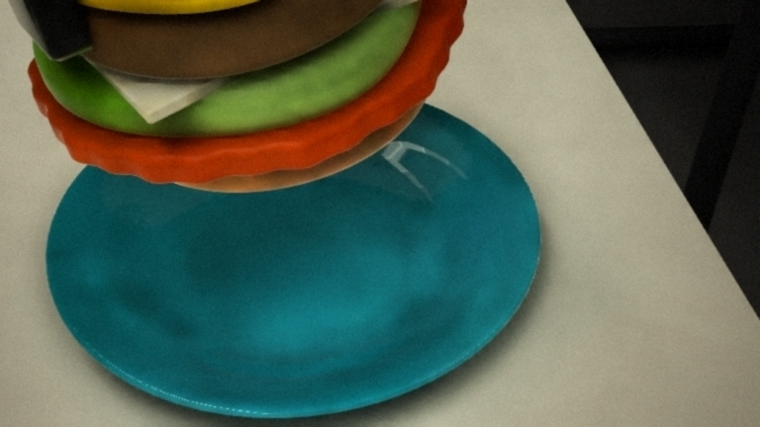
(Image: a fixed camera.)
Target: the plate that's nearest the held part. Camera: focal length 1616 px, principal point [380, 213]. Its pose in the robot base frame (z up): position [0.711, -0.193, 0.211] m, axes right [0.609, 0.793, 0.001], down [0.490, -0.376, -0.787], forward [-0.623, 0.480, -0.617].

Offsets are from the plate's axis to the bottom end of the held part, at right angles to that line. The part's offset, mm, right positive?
-1.1 mm
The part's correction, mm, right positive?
1.1 mm
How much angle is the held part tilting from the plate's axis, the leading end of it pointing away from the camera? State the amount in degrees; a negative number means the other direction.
2.9
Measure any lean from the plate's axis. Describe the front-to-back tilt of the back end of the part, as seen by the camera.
Leaning toward the camera
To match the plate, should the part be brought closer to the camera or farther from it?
Farther
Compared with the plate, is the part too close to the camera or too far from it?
Too close
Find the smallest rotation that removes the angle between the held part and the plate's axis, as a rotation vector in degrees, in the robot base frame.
[-11, 4, 0]
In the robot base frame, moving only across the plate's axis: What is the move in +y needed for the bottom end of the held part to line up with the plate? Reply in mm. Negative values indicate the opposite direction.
1.3
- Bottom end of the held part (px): [276, 91]
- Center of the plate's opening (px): [288, 235]
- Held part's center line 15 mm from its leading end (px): [257, 26]
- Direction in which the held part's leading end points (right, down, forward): [0.18, 0.73, 0.66]
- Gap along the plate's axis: 35.0 mm
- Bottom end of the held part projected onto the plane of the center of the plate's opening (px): [283, 238]
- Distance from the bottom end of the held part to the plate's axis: 1.3 mm
